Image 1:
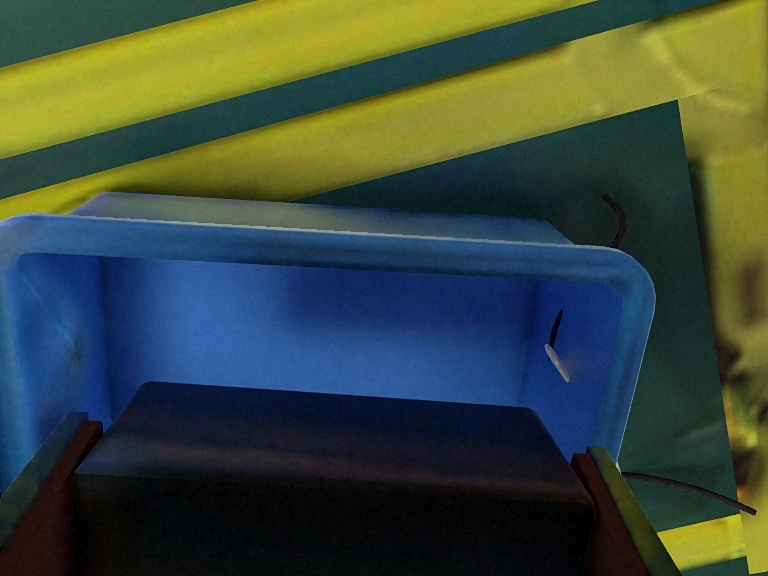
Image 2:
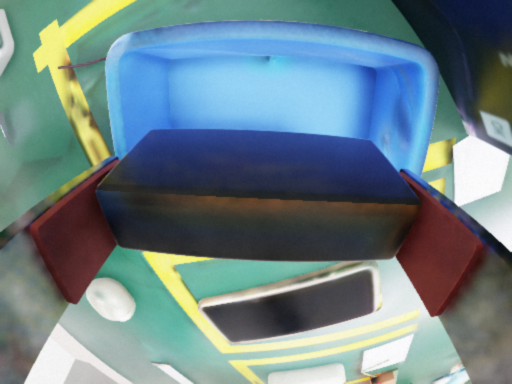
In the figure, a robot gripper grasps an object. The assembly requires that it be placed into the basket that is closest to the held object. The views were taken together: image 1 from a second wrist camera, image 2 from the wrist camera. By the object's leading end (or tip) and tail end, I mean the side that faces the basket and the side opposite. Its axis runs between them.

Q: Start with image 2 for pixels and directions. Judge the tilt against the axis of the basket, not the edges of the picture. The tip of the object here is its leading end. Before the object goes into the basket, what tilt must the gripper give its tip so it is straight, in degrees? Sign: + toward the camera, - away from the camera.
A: -8.7°

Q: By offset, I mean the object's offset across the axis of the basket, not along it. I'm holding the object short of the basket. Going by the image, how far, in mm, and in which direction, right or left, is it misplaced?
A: 4.5 mm, left

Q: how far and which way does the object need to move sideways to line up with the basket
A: 4.5 mm right

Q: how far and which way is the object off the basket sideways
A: 4.5 mm left

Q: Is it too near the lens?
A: No
